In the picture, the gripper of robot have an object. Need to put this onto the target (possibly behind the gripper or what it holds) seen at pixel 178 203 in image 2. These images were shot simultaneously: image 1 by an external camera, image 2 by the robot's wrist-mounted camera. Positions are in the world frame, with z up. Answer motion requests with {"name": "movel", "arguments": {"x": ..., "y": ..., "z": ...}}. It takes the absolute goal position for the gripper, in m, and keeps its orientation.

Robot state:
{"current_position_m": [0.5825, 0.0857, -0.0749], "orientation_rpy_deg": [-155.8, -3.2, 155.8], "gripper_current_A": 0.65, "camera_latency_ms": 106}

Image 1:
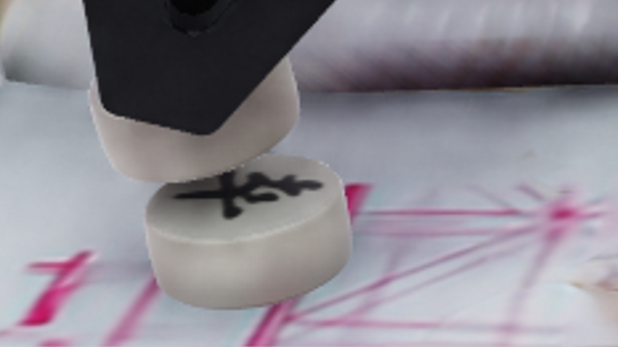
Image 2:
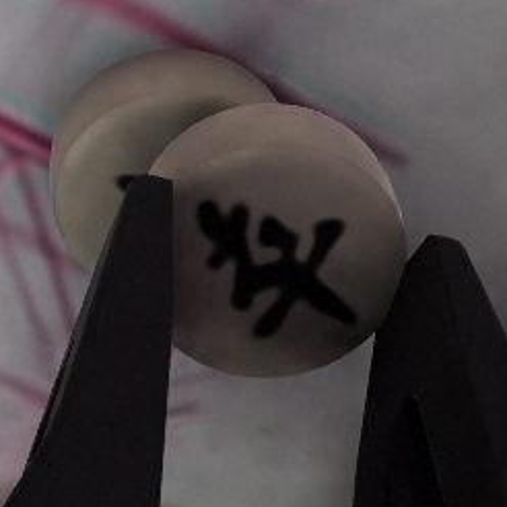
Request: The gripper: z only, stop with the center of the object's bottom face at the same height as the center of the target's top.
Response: {"name": "movel", "arguments": {"x": 0.5825, "y": 0.0857, "z": -0.0808}}
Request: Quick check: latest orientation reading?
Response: [-155.8, -3.2, 155.8]
